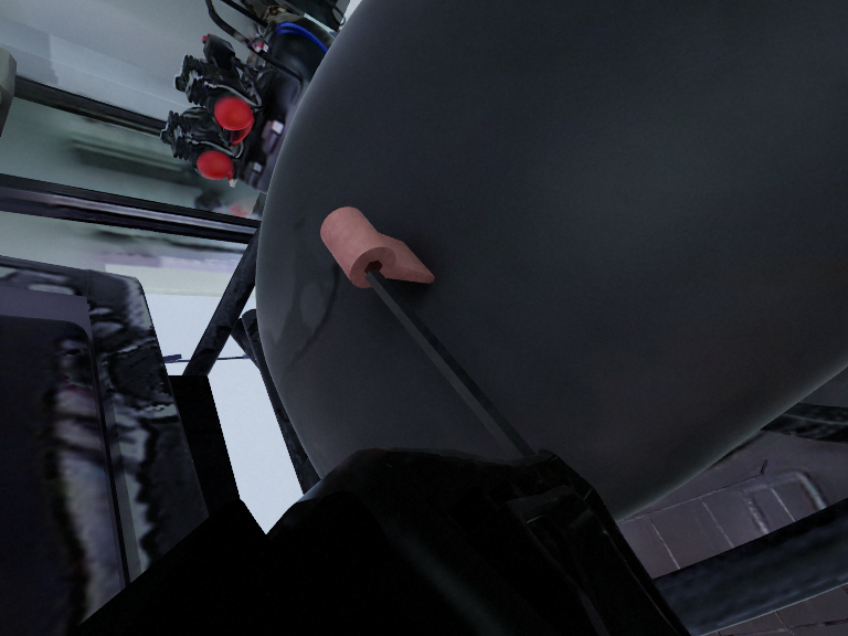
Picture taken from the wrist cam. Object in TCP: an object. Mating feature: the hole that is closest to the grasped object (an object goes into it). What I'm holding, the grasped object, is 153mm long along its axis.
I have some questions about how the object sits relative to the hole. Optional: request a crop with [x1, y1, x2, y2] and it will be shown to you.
[330, 250, 450, 370]
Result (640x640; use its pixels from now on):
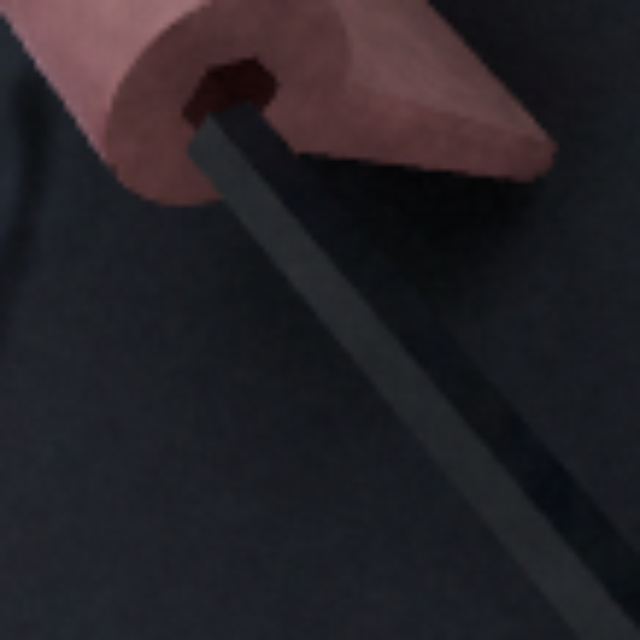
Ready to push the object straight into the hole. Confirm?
No. Tilt the object's rear end 2° left, pivoting on its leading end. Move the object 1.6 mm right and 2.3 mm away from the camera. Then slide it straight in.
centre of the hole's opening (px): (231, 99)
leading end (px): (227, 138)
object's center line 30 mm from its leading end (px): (517, 489)
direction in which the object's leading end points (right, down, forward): [-0.56, -0.65, 0.51]
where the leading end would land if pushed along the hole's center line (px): (194, 94)
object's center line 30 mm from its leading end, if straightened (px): (497, 501)
